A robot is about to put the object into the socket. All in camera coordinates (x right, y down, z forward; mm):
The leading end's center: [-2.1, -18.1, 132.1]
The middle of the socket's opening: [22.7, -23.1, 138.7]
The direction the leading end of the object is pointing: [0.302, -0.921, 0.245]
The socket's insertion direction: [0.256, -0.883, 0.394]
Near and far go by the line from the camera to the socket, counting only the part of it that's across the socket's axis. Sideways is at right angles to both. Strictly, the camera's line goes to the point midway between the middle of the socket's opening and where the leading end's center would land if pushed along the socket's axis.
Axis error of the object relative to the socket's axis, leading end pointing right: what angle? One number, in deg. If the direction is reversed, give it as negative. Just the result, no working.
2
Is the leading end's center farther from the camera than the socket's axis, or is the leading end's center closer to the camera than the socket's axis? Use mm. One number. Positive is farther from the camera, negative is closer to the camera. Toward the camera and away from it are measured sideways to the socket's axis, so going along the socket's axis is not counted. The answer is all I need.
-2
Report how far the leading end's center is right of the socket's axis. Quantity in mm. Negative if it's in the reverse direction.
-22
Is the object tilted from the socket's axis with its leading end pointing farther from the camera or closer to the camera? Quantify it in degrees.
9° closer
